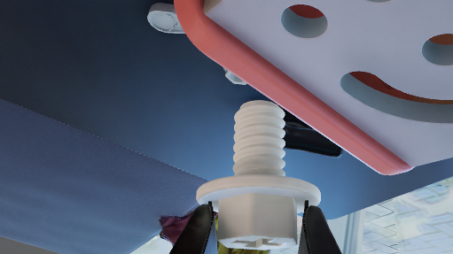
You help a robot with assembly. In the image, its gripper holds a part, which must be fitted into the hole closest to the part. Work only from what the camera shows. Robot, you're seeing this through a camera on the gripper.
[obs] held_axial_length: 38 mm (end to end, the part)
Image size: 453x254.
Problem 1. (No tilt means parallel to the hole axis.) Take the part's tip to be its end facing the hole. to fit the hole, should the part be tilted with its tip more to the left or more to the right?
right

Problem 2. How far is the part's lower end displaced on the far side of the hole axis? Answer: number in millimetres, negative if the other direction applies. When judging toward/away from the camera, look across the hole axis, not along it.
-4.3

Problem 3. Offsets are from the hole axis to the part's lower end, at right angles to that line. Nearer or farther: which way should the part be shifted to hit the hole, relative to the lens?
Farther

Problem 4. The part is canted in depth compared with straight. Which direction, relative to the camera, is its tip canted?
Toward the camera

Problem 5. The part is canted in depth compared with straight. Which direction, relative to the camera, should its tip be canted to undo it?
Away from the camera
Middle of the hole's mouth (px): (304, 22)
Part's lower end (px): (261, 108)
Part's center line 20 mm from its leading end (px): (260, 175)
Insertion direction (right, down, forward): [0.18, -0.88, 0.45]
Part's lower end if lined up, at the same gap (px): (282, 121)
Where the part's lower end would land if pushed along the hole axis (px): (285, 8)
